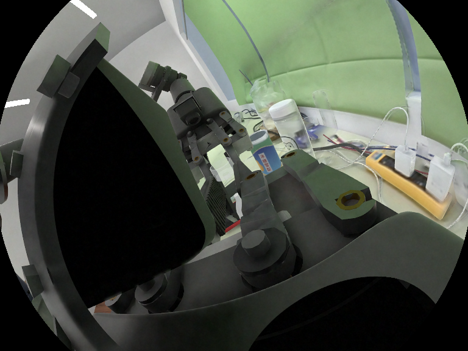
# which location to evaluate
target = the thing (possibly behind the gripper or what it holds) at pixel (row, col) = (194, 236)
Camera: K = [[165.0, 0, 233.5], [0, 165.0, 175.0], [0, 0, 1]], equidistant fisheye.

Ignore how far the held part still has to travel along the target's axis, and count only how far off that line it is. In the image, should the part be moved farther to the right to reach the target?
No
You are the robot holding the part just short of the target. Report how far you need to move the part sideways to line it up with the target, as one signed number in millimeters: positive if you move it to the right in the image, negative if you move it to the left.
-2.5 mm
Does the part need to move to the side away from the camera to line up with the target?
No
